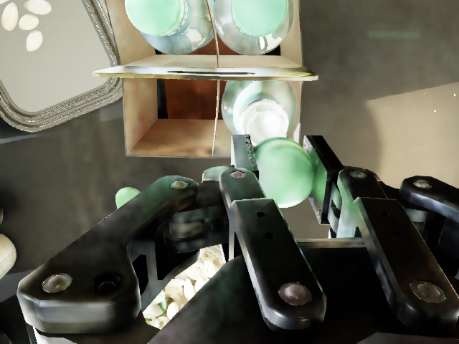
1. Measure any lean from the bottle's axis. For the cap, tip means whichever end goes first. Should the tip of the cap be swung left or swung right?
It should be swung right.
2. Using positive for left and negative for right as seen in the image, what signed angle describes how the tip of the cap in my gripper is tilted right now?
4°
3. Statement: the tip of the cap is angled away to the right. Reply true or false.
false
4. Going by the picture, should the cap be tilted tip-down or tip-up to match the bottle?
tip-up
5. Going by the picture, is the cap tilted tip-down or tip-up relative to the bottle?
tip-down
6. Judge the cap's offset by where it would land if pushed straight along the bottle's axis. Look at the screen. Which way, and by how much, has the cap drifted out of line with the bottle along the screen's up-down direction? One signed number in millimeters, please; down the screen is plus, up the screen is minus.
+7.4 mm
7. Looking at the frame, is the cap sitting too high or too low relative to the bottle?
Too low
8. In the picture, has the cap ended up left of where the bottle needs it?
No
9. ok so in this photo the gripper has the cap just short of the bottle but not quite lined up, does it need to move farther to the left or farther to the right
farther to the left
